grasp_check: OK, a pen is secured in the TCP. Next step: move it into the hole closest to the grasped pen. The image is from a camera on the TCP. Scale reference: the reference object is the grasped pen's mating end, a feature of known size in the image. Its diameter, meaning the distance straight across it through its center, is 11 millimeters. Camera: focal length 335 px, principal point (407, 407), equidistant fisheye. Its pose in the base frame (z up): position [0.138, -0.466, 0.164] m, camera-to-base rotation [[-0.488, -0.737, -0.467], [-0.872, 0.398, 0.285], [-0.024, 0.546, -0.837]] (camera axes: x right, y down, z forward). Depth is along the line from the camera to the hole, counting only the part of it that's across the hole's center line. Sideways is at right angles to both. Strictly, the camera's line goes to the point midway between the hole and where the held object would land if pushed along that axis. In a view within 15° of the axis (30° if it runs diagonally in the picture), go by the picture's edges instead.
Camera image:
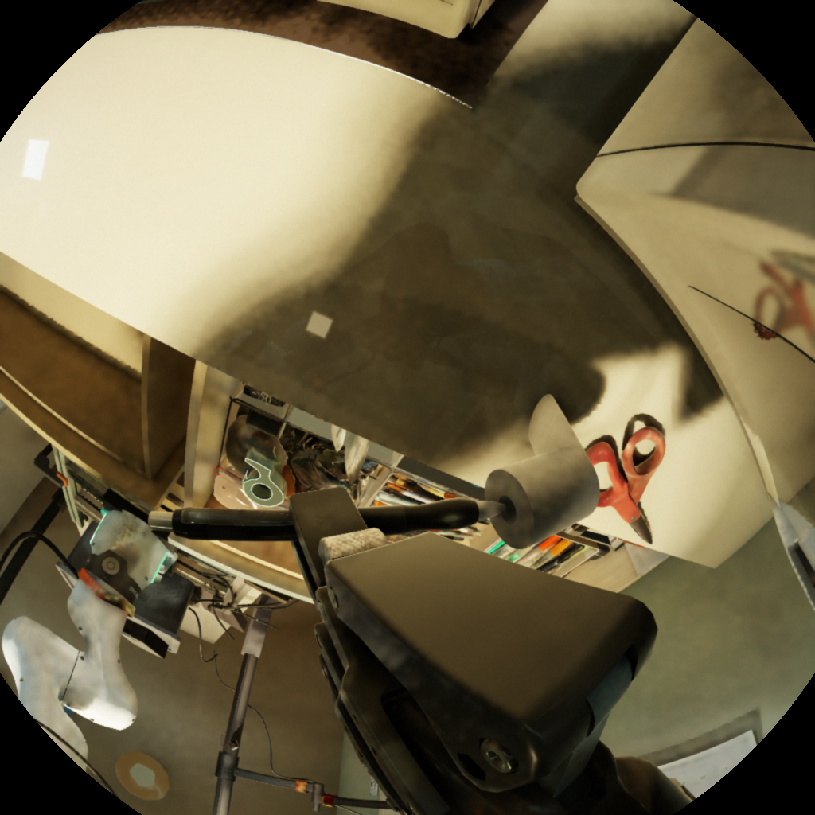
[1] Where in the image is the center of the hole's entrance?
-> (507, 510)
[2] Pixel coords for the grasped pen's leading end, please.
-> (504, 507)
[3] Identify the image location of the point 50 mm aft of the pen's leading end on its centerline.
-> (396, 519)
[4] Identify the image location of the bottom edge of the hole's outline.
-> (512, 524)
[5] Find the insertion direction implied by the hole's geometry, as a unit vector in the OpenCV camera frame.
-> [0.93, -0.17, 0.32]
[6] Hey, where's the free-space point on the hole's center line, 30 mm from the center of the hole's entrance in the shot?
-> (446, 531)
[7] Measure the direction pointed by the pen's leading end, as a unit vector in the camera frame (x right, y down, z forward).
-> [0.94, 0.02, 0.33]
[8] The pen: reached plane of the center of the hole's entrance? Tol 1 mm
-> yes
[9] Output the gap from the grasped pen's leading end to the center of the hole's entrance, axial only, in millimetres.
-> 1 mm
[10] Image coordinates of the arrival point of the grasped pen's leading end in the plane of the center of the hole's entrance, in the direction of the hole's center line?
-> (505, 506)
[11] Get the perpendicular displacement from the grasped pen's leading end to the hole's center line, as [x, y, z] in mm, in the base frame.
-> [-0.9, -0.1, 1.4]
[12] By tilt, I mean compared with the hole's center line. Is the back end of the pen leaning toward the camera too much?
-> Yes
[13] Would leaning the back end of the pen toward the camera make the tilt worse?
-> Yes
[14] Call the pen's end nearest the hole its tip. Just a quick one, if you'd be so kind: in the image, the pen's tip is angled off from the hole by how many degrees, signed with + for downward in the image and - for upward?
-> +10°
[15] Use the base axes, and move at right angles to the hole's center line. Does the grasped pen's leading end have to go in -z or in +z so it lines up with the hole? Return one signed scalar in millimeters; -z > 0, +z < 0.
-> -1
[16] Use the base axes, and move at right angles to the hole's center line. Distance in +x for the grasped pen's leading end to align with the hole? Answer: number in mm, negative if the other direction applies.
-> -1
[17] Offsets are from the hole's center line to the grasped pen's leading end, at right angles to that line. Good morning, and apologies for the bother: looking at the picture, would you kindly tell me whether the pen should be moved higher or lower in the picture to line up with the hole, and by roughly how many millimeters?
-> Lower, by 2 mm
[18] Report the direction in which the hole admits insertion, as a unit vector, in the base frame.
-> [-0.48, -0.79, -0.38]
